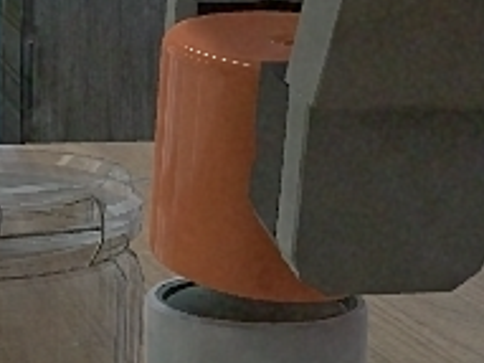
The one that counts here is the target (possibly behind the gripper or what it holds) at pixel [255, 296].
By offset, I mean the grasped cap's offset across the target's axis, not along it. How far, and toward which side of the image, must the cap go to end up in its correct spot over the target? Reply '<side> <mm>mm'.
left 1.3mm
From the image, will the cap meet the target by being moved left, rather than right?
Yes
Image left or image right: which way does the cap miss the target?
Image right
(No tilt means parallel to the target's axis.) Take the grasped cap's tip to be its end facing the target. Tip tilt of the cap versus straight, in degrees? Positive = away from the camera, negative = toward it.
+11°
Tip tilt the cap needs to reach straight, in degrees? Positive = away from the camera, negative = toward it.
-11°
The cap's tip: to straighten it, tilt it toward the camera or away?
Toward, by 11°.
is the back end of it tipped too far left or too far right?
right
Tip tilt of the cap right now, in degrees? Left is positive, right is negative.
+4°
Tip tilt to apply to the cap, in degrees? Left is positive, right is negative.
-4°
